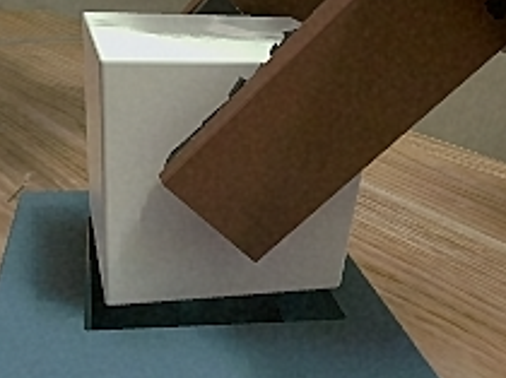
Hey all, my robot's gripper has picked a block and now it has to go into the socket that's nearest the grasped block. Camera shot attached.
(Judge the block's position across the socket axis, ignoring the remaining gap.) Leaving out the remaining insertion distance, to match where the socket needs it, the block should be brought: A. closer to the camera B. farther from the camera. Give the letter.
A
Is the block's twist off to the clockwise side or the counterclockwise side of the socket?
counterclockwise
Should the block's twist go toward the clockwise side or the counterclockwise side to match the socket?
clockwise
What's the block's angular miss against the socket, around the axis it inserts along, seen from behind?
5 degrees counterclockwise
